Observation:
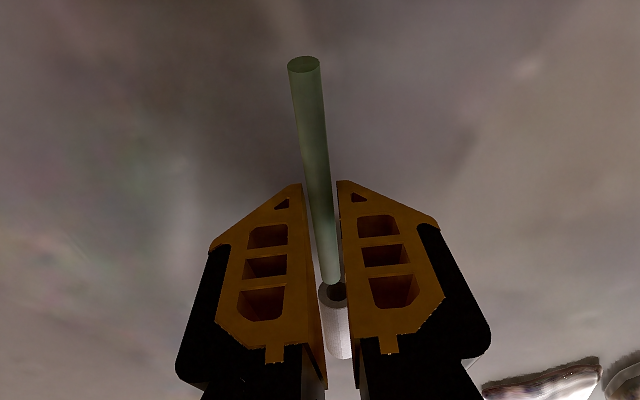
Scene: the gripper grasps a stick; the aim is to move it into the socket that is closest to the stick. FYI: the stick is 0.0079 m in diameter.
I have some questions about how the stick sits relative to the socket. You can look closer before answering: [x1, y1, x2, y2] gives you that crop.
[250, 200, 390, 340]
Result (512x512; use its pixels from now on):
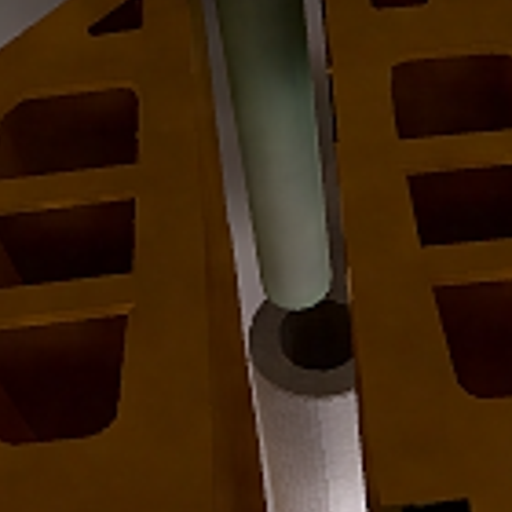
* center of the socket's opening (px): (320, 334)
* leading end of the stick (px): (296, 278)
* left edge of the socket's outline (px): (277, 339)
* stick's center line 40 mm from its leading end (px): (266, 52)
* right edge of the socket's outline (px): (364, 329)
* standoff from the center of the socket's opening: 13.5 mm
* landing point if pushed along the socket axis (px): (304, 348)
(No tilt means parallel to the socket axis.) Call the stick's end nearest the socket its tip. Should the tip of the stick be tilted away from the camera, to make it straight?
No
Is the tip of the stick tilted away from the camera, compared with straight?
Yes
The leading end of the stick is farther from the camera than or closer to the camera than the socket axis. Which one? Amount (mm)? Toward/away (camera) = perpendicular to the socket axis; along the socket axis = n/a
closer, 1.8 mm
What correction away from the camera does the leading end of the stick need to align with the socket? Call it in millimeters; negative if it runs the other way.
+1.8
